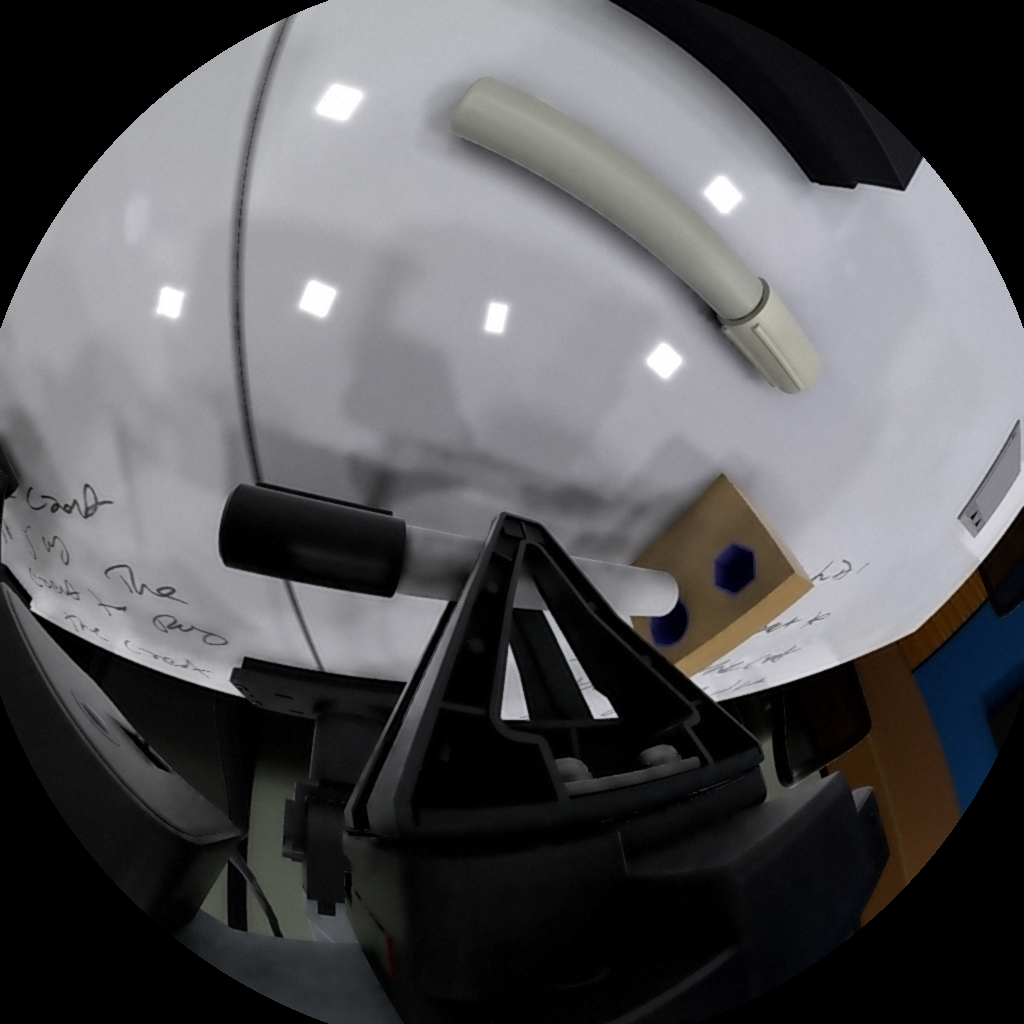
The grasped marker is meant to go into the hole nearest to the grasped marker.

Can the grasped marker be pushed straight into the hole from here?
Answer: Not yet. Swing the grasped marker's back end 7° up in the image and 2° farther from the camera, pivoting on its leading end. Shift the grasped marker 10 mm down in the image and 3 mm farther from the camera. Then slide it straight in.
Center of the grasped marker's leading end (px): (662, 594)
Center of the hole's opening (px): (668, 622)
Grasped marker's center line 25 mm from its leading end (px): (616, 589)
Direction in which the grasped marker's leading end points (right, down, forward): [0.87, 0.20, 0.45]
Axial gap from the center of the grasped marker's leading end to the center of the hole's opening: 13 mm
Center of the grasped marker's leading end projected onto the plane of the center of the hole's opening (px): (681, 599)
